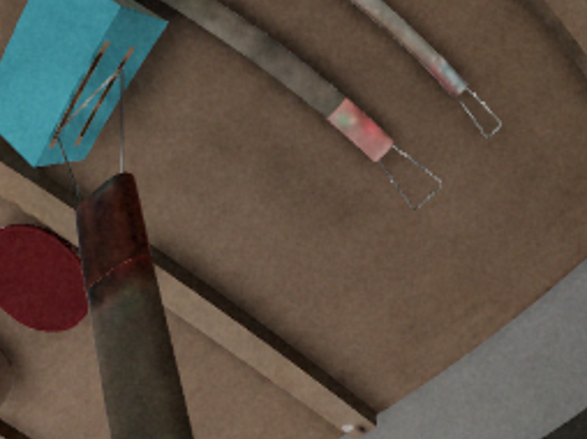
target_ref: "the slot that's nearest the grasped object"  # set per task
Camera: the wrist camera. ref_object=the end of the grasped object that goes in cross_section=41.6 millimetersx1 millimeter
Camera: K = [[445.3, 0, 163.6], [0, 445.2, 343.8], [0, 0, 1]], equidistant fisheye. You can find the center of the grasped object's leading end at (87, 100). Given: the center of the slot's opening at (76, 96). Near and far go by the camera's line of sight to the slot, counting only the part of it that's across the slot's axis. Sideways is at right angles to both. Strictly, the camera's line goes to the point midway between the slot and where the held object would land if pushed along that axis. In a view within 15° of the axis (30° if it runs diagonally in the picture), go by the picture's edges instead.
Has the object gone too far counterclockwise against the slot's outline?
No
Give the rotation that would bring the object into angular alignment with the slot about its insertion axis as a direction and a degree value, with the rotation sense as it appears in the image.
anticlockwise 5.2 deg
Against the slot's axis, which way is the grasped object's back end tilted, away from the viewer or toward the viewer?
Toward
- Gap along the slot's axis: 7.1 mm
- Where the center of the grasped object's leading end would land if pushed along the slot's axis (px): (76, 91)
